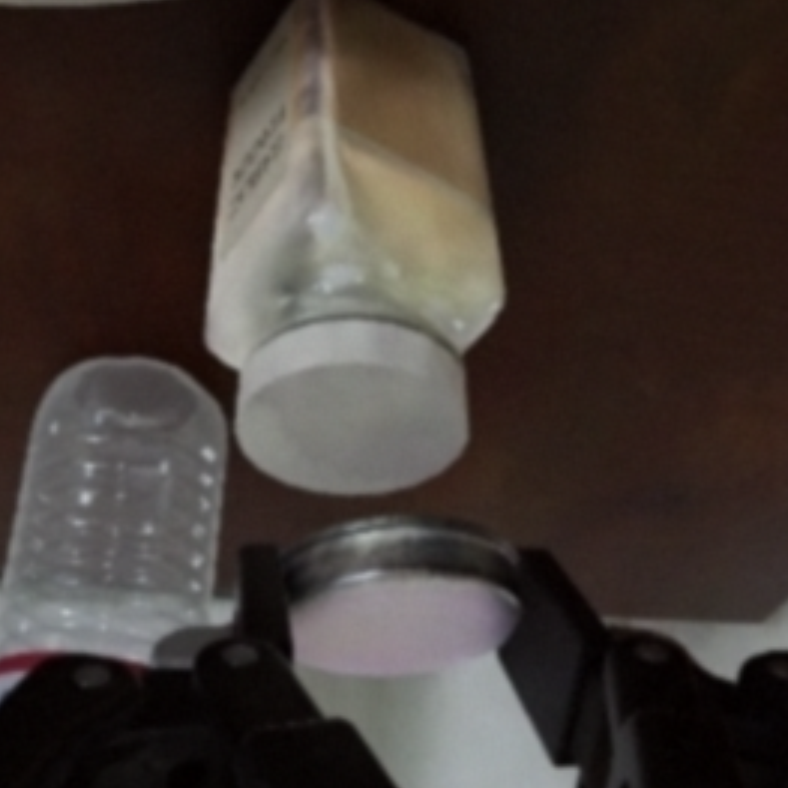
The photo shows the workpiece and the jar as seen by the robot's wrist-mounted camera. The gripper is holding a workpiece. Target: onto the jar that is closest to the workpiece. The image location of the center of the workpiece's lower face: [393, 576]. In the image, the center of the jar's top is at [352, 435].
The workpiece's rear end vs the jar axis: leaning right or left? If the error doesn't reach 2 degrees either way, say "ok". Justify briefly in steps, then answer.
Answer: Leading end at [393, 576]
10 mm back along its center line: [396, 629]
If it were straight, that would be at [393, 629]
The difference has a component of 3.1 px right
At about 5.91 px/mm, that's 3.1 / 5.91 = 0.5 mm
Its rear end leans asin(0.5 / 10) = 3° that way, so its leading end points left
Final answer: right
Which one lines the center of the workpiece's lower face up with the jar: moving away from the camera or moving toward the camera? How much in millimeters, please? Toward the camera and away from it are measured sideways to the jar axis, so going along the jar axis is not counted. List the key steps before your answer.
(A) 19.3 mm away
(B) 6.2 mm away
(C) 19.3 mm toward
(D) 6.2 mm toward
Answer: Leading end at [393, 576], jar at [352, 435]
Gap along the axis ≈ 16.3 mm
Pushed straight on, it lands at [392, 495]
Its miss has a component of 59.9 px away from the camera
Scale that way ≈ 3.1 px/mm
Offset = 59.9 / 3.1 = 19.3 mm
Final answer: C
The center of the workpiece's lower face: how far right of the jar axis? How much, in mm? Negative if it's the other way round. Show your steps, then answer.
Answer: Leading end at [393, 576], jar at [352, 435]
Gap along the axis ≈ 16.3 mm
Pushed straight on, it lands at [392, 495]
Its miss has a component of 39.7 px right
Scale that way ≈ 5.77 px/mm
Offset = 39.7 / 5.77 = 6.9 mm
Final answer: 6.9
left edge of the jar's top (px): [235, 436]
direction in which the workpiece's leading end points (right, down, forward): [0.03, -0.85, 0.52]
